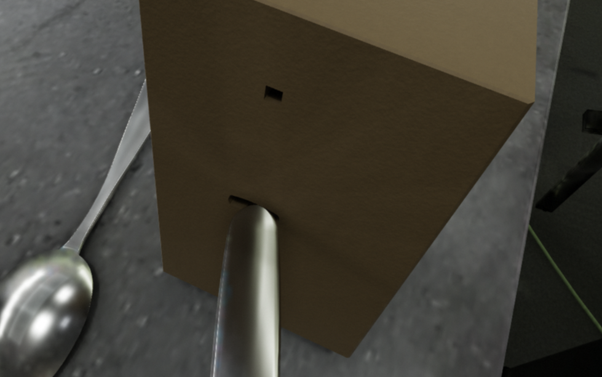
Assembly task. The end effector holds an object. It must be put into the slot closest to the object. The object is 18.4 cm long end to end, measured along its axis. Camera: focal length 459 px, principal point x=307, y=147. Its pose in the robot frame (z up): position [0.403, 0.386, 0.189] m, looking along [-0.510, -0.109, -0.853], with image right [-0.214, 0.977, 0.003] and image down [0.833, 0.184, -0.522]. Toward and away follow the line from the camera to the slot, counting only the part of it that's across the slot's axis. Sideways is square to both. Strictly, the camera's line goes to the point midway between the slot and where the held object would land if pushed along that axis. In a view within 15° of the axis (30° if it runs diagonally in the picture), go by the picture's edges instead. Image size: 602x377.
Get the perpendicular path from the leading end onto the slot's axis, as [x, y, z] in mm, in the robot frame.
[0.4, -1.0, -2.1]

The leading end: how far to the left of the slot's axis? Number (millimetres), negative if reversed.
-0.2

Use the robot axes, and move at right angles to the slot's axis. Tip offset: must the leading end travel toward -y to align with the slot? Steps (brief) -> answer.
Move to the right ≈ -0.2 mm, along [0.23, 0.93, -0.29]
Move away from the viewer ≈ 2.4 mm, along [0.19, -0.34, -0.92]
y: -0.2 × 0.93 + 2.4 × -0.34 = -1.0 mm
Answer: yes

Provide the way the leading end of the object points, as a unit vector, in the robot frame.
[-0.90, -0.25, -0.37]

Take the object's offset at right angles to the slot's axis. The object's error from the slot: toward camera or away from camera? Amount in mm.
Toward camera, 2.4 mm.

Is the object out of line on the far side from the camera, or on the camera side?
On the camera side, 2.4 mm.

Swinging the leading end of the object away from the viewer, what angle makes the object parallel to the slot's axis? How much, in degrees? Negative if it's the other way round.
-15

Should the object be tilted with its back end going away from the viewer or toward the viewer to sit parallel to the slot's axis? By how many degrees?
away, 15°

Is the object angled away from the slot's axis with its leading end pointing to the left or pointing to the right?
left

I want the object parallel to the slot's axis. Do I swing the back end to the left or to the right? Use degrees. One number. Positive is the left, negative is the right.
19

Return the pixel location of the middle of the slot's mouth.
x=253, y=209

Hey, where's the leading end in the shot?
x=255, y=208

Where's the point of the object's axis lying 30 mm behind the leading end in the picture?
x=248, y=330

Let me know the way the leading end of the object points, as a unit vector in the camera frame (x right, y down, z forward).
[-0.05, -0.60, 0.80]

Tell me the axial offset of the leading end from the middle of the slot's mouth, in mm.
1.1 mm

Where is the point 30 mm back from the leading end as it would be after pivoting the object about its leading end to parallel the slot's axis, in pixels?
x=183, y=328

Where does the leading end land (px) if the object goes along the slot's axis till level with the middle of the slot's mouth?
x=257, y=204
